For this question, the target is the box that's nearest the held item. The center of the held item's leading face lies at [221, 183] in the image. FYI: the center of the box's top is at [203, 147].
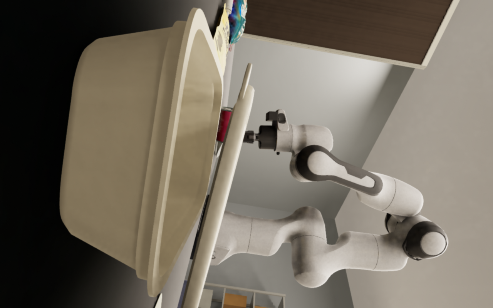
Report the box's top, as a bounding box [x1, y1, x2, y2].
[154, 9, 223, 296]

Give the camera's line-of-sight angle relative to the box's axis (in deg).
83°

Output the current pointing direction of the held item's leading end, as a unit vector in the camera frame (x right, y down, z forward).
[-0.97, -0.25, -0.02]

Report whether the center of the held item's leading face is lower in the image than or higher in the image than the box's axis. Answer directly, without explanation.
lower

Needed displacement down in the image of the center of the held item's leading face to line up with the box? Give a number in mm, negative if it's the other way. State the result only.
-23

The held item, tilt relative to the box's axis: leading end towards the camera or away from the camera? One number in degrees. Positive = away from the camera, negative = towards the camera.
0

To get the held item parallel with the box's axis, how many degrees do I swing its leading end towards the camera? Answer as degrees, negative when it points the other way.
0

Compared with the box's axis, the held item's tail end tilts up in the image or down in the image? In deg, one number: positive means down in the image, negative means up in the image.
5

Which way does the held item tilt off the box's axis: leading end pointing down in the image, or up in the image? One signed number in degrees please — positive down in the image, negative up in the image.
-5

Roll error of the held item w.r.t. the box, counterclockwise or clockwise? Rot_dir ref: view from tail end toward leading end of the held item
counterclockwise

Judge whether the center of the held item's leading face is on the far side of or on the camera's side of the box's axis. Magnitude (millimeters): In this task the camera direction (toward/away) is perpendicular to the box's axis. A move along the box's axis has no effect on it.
Can't tell exactly from this view: somewhere between 8 mm to the camera's side and 13 mm to the far side. I'd look again from closer, or from another side.
